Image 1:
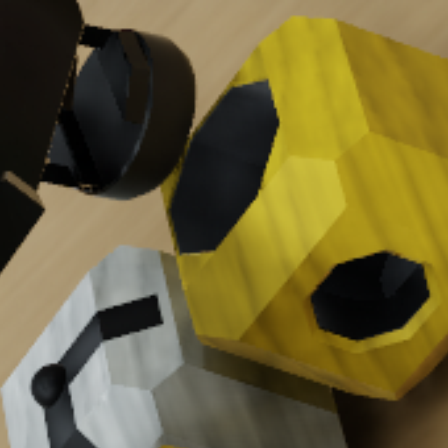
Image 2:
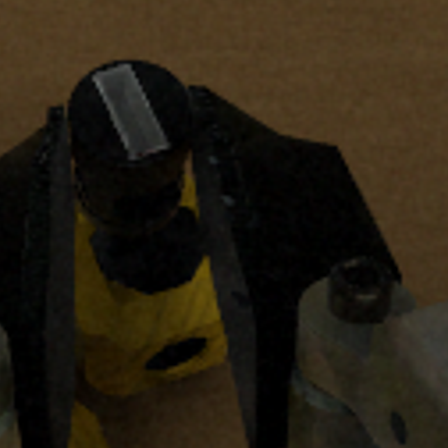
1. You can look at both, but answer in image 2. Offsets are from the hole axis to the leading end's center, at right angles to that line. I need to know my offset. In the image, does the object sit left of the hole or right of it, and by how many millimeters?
Left of it, 3.8 mm
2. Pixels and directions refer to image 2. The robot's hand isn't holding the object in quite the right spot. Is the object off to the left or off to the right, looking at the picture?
It's off to the left.
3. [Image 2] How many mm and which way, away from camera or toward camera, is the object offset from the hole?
5.2 mm away from the camera.
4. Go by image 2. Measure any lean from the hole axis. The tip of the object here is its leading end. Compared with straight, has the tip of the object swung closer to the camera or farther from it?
farther
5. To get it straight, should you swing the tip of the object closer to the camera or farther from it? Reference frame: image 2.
closer
